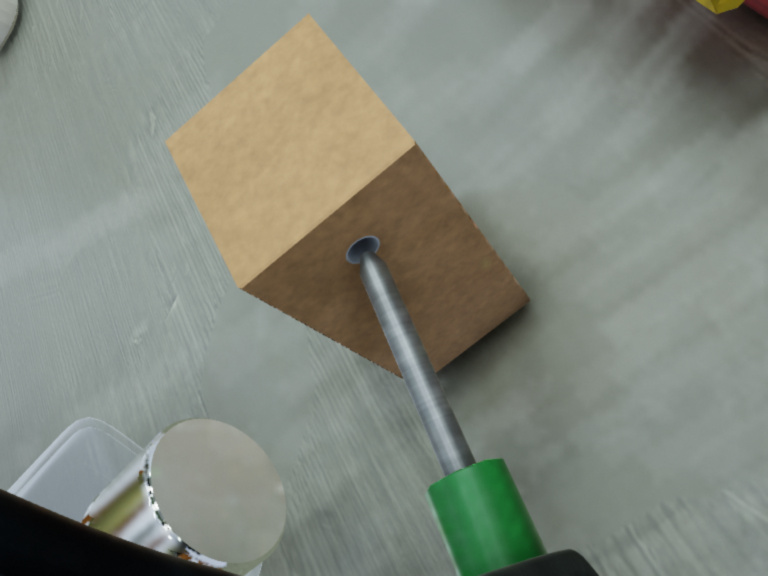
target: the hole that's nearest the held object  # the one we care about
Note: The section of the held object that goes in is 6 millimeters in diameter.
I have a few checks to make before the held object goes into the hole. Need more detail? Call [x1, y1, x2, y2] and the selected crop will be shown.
[310, 220, 470, 380]
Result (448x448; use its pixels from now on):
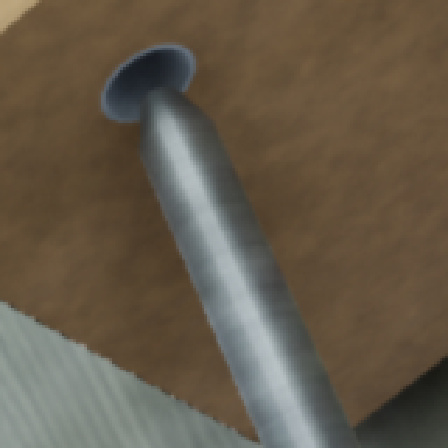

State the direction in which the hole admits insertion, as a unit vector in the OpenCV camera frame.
[-0.47, -0.71, 0.52]

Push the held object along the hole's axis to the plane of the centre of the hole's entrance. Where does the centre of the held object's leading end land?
(150, 84)

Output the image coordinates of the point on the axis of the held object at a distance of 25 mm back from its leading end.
(287, 390)

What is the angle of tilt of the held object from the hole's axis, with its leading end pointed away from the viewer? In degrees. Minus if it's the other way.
-5

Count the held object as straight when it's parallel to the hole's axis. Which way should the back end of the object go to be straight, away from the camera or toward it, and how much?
Toward the camera, 5 degrees.

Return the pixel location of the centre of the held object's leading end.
(158, 95)

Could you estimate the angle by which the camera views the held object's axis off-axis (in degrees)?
61°

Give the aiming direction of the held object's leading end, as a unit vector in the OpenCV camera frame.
[-0.36, -0.82, 0.44]

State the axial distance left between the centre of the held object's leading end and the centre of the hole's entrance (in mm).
1.2 mm

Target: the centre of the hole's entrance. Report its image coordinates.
(148, 84)

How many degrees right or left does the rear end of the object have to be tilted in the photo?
9° right.

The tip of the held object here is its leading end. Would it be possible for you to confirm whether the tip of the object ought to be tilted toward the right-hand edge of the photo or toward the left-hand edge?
It ought to be tilted toward the left-hand edge.

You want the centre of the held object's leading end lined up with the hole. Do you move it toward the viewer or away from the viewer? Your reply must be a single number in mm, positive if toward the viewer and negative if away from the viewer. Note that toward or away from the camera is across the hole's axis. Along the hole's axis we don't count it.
0.3

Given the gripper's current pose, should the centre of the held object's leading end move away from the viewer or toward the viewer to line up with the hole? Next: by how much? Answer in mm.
Toward, 0.3 mm
